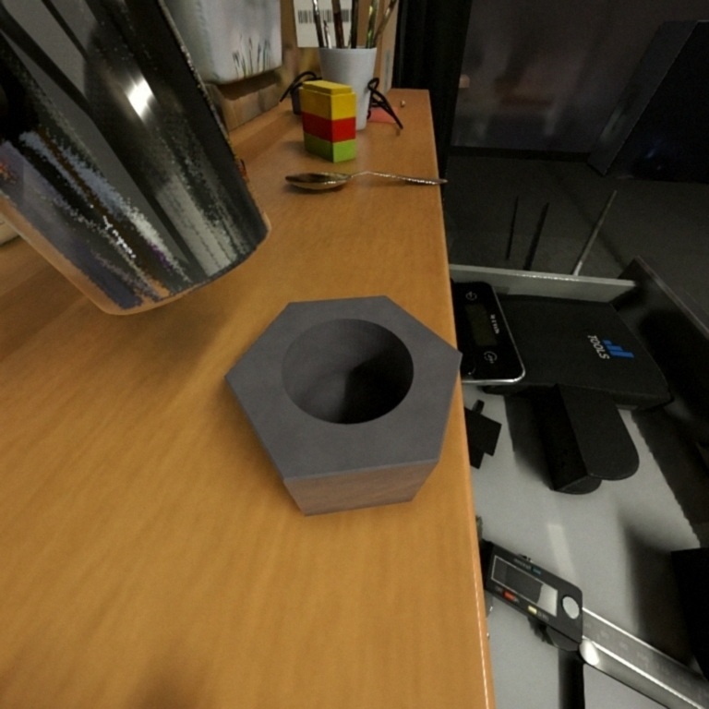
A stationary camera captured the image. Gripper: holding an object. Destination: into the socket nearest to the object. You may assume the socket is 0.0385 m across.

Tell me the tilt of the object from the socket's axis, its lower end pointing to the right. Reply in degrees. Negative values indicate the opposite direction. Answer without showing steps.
14

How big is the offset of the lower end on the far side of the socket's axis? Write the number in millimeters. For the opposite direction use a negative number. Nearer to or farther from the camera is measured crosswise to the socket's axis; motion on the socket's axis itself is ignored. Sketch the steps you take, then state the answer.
Lower end at (194, 263), socket at (347, 363)
Gap along the axis ≈ 30.0 mm
Pushed straight in, it lands at (236, 352)
Its miss has a component of 37.0 px further from the camera
Scale that way ≈ 2.54 px/mm
Offset = 37.0 / 2.54 = 14.6 mm
Answer: 14.6

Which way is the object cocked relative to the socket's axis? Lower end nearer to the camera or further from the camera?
nearer
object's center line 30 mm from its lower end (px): (59, 79)
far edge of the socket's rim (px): (329, 320)
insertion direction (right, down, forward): [-0.01, 0.64, 0.76]
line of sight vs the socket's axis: 38°
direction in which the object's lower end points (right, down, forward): [0.29, 0.70, 0.65]
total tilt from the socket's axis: 19°
